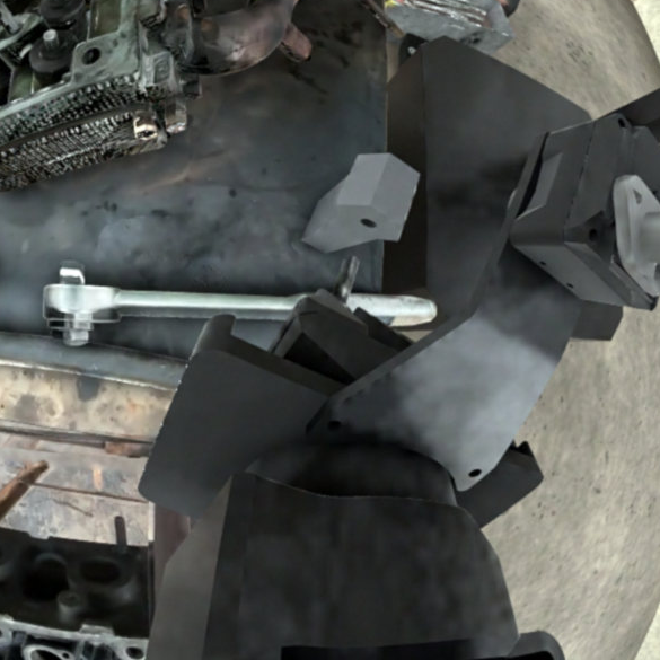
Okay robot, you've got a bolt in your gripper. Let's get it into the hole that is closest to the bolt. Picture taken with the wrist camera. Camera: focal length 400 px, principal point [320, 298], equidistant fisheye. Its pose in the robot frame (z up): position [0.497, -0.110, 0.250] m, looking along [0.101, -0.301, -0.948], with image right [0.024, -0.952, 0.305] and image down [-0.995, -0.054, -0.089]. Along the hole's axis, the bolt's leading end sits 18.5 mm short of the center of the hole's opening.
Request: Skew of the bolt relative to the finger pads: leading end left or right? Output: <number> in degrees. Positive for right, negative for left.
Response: +3
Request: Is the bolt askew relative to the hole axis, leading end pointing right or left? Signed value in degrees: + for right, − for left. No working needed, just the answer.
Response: -3
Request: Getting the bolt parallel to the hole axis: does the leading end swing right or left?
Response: Right
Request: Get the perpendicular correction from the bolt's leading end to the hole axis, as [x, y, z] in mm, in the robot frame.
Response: [0.7, 1.7, 9.7]
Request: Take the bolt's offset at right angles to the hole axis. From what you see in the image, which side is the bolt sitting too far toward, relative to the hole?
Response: The left
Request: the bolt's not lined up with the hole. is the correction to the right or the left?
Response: to the right
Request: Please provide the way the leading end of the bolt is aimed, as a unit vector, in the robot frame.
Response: [0.82, -0.39, -0.42]
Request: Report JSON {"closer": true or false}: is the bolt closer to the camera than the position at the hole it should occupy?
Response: {"closer": false}
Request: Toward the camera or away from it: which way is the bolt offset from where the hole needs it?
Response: Away
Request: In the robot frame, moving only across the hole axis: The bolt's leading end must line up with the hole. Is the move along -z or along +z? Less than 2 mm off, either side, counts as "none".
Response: +z
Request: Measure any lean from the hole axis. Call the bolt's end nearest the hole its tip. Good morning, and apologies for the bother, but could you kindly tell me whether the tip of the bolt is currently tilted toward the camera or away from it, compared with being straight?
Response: Away
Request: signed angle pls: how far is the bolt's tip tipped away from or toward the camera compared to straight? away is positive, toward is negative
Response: +25°
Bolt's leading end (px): [351, 260]
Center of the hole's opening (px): [368, 223]
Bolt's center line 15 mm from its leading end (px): [344, 281]
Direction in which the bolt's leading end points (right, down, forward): [0.26, -0.75, 0.60]
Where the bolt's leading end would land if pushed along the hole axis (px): [363, 229]
